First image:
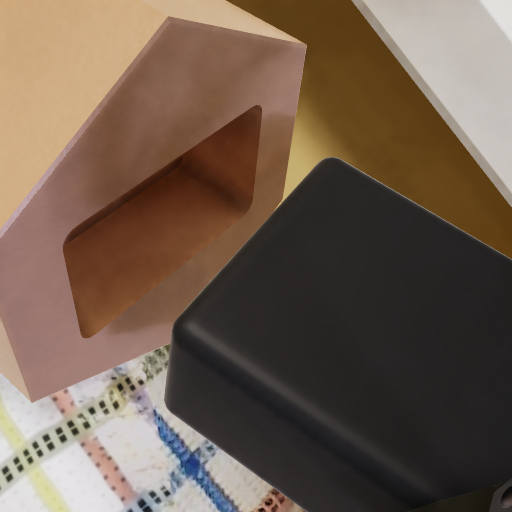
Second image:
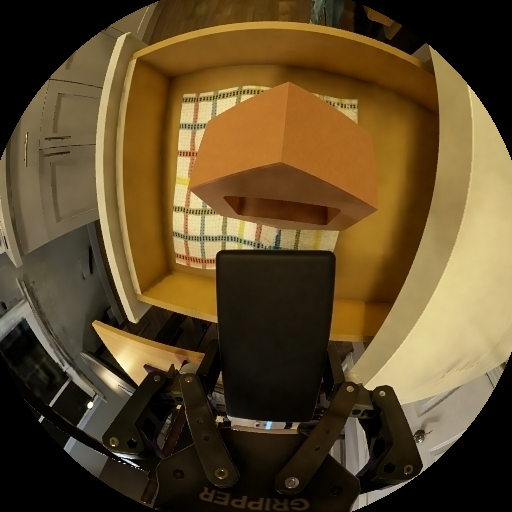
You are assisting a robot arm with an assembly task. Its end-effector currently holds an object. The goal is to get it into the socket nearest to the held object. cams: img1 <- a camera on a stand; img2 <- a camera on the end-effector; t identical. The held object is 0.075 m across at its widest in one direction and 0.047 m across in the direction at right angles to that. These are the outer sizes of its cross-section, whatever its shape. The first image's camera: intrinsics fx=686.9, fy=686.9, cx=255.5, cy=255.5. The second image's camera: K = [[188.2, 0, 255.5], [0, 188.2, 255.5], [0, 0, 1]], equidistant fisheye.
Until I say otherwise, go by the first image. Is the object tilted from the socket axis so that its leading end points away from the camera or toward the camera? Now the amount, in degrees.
Toward, 8.6°
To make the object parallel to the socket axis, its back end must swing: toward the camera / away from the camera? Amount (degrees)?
Toward, 8.6°
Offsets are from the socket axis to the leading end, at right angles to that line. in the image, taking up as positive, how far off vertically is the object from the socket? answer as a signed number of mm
-0.7 mm
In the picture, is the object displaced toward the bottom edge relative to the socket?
Yes
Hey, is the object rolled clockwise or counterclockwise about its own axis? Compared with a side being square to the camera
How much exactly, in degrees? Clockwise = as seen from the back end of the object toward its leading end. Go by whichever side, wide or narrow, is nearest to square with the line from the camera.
Clockwise, 32.8°
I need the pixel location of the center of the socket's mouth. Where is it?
[173, 220]
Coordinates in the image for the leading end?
[243, 274]
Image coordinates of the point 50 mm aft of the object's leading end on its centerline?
[398, 375]
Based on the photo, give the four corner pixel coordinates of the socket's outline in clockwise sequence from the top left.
[59, 237], [263, 99], [251, 209], [82, 344]
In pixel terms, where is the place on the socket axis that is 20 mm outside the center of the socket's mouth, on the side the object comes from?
[224, 257]
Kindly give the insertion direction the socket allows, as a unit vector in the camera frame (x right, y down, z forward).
[-0.76, -0.54, 0.37]
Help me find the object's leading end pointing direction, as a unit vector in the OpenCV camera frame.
[-0.82, -0.53, 0.22]
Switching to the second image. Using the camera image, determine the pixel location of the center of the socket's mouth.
[281, 211]
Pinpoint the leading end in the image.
[276, 249]
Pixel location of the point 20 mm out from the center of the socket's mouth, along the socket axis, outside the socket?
[278, 238]
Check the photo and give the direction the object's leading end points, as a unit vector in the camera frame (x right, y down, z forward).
[0.00, -1.00, -0.04]
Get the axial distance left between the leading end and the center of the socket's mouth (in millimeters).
27.5 mm
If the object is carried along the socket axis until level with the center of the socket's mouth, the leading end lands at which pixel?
[281, 211]
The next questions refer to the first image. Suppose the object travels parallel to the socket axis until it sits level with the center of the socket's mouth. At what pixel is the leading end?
[173, 223]
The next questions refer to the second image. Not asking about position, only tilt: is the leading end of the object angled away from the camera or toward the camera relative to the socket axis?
Toward
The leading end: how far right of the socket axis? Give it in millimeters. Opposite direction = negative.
-0.3
